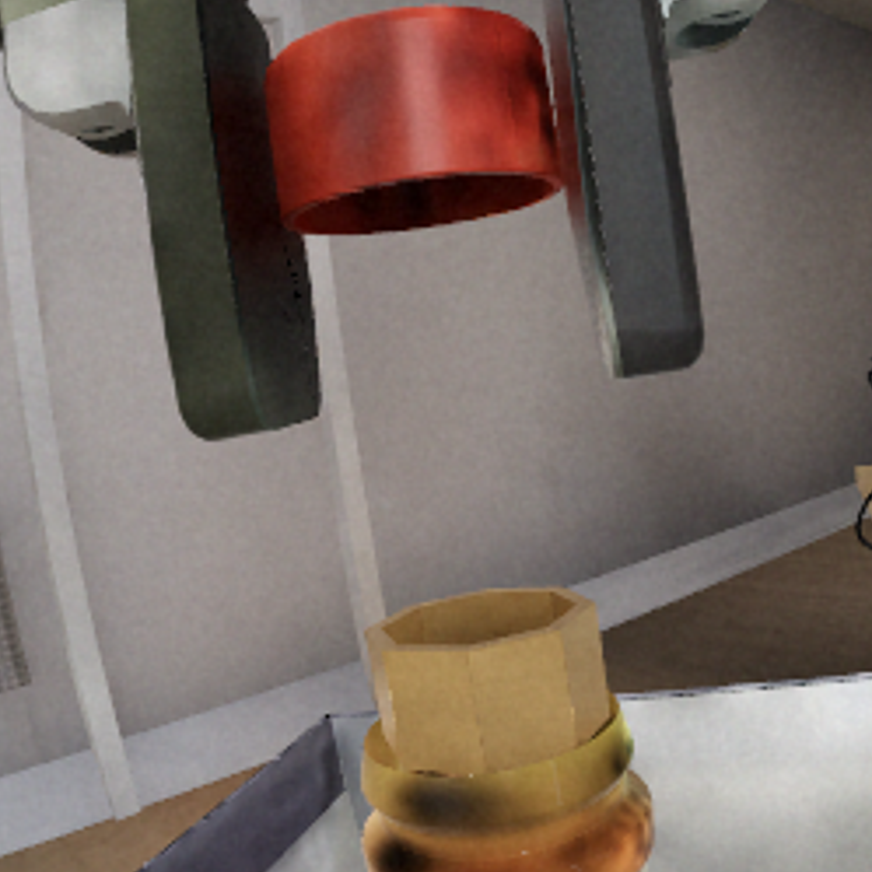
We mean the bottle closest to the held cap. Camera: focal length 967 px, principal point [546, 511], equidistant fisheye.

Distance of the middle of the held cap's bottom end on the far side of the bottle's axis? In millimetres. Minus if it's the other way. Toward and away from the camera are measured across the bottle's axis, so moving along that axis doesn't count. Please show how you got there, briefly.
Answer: Lower end at [423, 206], bottle at [477, 616]
Gap along the axis ≈ 34.8 mm
Pushed straight on, it lands at [480, 605]
Its miss has a component of 10.3 px to the far side
Scale that way ≈ 2.84 px/mm
Offset = 10.3 / 2.84 = 3.6 mm
Answer: 3.6
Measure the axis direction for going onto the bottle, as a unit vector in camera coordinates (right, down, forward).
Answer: [0.14, 0.98, 0.15]
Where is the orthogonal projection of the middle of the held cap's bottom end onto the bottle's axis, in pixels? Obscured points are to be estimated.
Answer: [416, 199]
